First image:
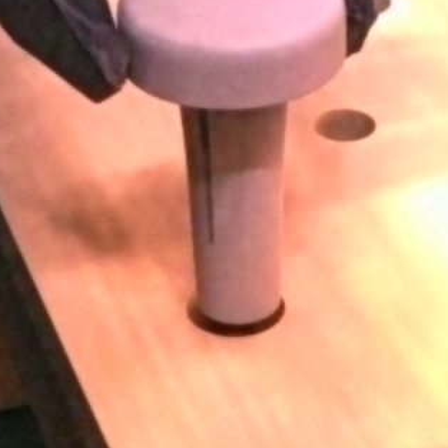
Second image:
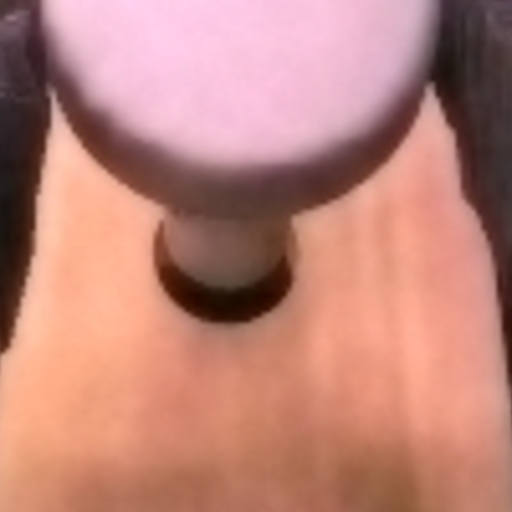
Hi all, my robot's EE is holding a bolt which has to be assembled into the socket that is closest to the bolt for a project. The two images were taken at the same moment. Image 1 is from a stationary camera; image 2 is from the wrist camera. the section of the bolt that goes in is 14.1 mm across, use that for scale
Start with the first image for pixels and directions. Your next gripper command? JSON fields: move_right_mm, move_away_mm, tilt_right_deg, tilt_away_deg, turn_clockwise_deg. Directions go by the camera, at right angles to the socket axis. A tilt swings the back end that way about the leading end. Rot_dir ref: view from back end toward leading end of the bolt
{"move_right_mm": -0.6, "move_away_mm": 1.6, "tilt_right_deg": 1, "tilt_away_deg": 0, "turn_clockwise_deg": 0}
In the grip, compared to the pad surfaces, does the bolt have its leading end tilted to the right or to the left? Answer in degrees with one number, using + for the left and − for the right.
0
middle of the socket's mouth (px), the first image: [235, 306]
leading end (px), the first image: [238, 300]
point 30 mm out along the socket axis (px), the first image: [233, 152]
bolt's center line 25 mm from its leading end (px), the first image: [235, 172]
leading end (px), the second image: [225, 230]
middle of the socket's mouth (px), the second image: [226, 252]
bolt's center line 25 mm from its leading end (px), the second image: [231, 137]
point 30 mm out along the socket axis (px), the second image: [229, 138]
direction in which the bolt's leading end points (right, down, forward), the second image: [0.03, 0.56, 0.82]
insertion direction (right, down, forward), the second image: [0.04, 0.57, 0.82]
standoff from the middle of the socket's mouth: 2 mm
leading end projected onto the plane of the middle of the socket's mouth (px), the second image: [225, 237]
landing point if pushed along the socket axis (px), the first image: [239, 312]
